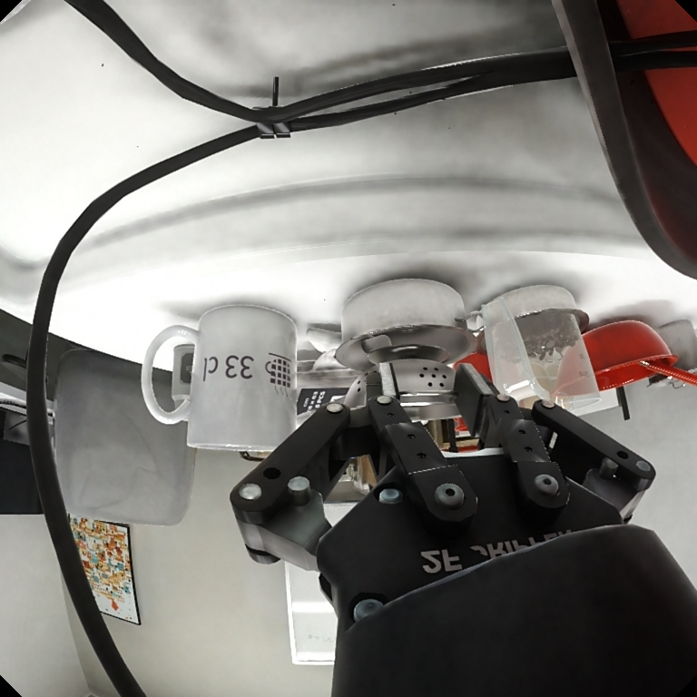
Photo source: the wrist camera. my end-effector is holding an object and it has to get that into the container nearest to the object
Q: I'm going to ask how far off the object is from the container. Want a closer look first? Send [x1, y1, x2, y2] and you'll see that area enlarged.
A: [270, 230, 530, 490]
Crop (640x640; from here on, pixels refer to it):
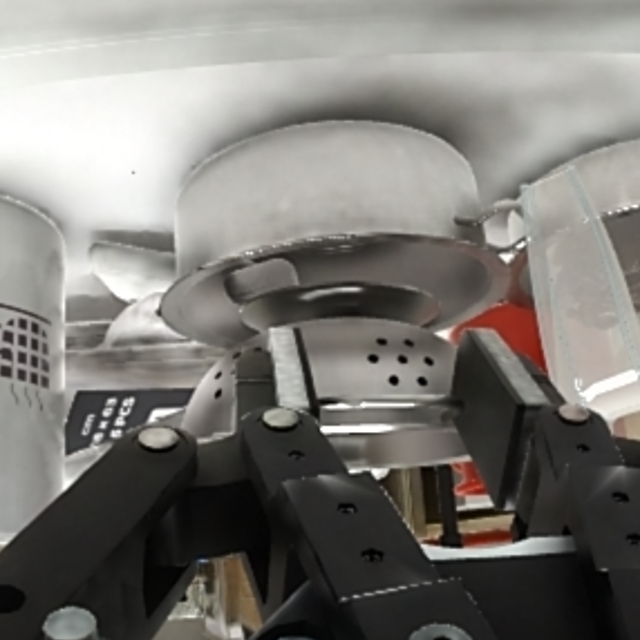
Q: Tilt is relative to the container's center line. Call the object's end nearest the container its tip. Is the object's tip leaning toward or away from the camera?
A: It's leaning toward the camera.
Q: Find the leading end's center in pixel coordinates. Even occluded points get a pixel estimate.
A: (340, 311)
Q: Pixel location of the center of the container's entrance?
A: (336, 306)
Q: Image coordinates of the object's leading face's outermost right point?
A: (439, 307)
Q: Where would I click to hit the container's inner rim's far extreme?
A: (340, 347)
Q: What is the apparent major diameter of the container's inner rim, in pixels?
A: 318 px
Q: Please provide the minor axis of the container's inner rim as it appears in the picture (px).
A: 102 px
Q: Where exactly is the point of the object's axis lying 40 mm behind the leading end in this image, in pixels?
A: (342, 453)
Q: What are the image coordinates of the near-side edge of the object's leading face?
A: (337, 280)
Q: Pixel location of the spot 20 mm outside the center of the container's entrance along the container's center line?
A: (343, 374)
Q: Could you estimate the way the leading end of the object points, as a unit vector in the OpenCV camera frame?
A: [0.02, -0.96, 0.30]
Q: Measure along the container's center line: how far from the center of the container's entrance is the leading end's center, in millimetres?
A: 2.0 mm
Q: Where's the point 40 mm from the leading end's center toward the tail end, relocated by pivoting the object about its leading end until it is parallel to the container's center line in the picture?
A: (352, 452)
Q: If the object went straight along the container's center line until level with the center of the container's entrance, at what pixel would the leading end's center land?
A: (339, 304)
